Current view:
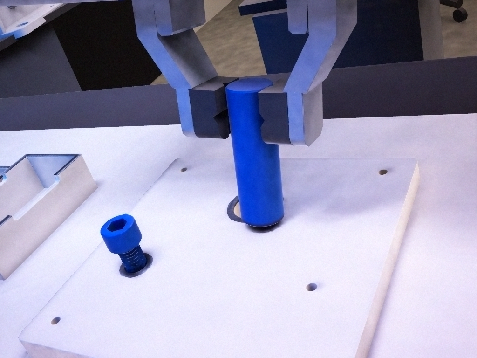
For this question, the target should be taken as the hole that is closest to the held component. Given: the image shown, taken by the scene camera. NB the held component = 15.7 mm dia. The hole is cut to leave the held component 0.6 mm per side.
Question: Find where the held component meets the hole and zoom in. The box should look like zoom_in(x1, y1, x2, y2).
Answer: zoom_in(110, 70, 360, 320)
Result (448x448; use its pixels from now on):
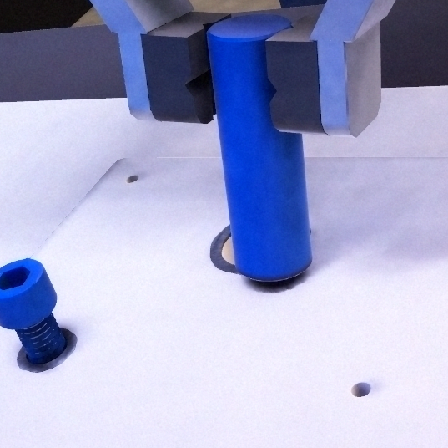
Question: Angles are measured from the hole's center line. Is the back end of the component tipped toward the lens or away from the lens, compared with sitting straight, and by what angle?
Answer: Away from the lens, 5°
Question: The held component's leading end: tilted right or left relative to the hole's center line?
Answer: Left
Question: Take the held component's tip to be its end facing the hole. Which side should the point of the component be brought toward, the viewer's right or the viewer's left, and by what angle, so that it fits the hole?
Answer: The viewer's right, 10°
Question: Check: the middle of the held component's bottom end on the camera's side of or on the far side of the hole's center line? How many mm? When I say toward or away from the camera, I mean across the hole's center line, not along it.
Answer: Camera's side, 12 mm
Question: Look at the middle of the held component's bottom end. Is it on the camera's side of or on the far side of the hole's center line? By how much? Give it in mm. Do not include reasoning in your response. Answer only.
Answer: Camera's side, 12 mm
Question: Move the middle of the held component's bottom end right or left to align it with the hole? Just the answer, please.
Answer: Left
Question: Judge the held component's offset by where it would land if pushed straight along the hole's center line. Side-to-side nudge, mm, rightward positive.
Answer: -2 mm
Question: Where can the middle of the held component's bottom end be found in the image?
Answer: (273, 262)
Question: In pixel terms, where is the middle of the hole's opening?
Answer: (259, 241)
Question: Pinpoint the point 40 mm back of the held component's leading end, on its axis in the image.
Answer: (254, 74)
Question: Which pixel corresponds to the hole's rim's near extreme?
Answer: (266, 263)
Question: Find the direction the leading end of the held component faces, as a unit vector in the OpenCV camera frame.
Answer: [0.11, 0.90, 0.43]
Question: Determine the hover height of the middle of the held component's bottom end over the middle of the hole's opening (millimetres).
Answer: 2 mm
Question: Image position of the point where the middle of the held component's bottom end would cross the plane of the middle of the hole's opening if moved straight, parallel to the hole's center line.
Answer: (276, 269)
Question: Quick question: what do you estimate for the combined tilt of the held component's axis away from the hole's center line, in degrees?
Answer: 11 degrees
